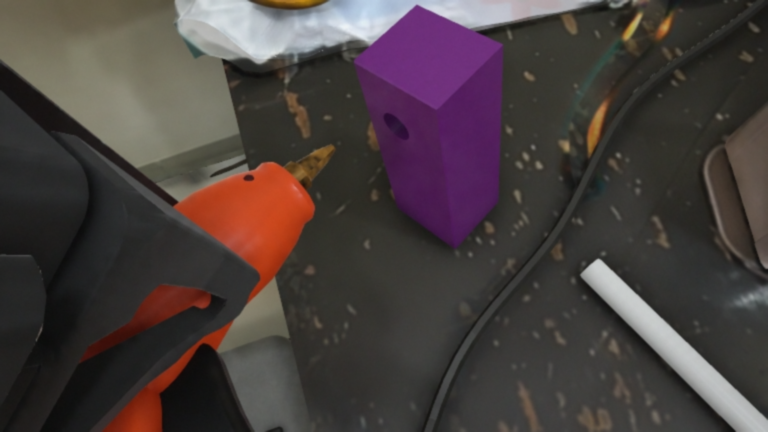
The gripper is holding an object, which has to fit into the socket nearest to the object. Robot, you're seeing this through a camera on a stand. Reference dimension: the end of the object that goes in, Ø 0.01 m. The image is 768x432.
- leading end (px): (332, 147)
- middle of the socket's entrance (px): (396, 126)
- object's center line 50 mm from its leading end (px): (206, 252)
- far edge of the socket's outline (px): (391, 130)
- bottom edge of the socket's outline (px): (407, 139)
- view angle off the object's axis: 68°
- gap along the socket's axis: 20.6 mm
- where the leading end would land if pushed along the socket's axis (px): (376, 106)
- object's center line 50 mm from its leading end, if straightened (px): (212, 259)

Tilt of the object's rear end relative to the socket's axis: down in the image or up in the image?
up

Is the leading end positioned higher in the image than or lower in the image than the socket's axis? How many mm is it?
higher, 9.2 mm

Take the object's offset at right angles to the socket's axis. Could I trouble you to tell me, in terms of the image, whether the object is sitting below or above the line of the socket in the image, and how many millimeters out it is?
Above, 9.2 mm

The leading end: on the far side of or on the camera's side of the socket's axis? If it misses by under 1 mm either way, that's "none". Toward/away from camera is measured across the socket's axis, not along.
none

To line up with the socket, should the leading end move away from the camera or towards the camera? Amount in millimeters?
towards, 0.4 mm

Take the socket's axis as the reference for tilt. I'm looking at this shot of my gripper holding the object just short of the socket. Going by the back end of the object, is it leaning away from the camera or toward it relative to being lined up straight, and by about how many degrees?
Toward the camera, 6°

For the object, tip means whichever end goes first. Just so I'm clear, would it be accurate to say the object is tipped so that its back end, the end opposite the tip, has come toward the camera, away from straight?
Yes
